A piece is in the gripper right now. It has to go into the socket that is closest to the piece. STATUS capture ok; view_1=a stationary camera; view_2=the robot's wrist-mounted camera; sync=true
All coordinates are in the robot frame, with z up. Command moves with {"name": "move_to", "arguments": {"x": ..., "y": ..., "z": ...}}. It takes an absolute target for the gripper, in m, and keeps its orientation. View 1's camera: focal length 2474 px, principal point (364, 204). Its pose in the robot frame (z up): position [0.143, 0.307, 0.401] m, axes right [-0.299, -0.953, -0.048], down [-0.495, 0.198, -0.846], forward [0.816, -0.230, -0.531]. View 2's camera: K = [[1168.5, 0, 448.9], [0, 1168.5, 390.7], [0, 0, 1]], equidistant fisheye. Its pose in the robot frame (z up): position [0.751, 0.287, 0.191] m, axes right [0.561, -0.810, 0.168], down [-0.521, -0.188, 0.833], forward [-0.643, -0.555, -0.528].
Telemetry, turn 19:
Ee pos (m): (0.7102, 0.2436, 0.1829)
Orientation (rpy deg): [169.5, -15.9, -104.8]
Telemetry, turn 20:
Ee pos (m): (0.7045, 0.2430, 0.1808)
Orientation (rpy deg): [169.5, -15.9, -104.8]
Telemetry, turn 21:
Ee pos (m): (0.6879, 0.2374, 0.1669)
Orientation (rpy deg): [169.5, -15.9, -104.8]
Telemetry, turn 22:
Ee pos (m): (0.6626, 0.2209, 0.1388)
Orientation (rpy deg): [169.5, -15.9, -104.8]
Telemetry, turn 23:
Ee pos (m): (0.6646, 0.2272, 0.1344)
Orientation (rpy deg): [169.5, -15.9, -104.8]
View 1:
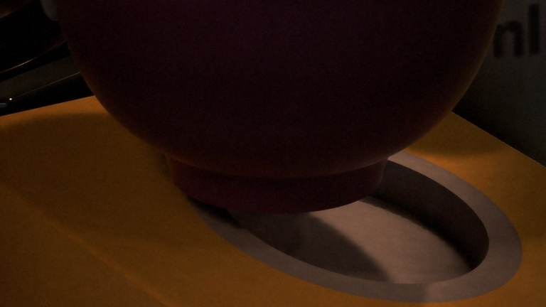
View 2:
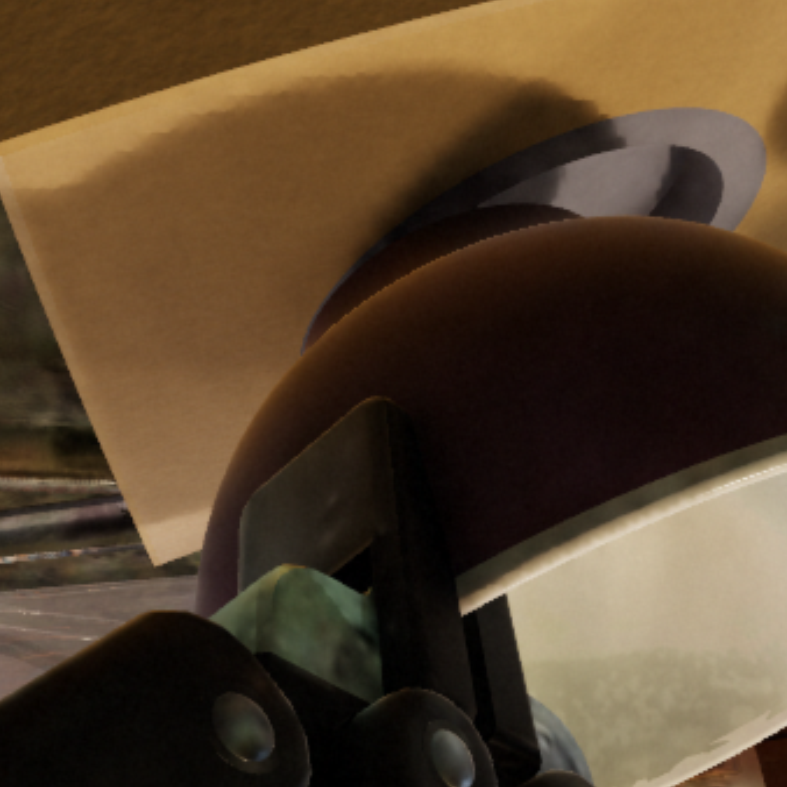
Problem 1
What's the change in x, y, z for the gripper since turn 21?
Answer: (-0.0233, -0.0102, -0.0325)
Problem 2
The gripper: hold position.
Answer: {"name": "move_to", "arguments": {"x": 0.6646, "y": 0.2272, "z": 0.1344}}
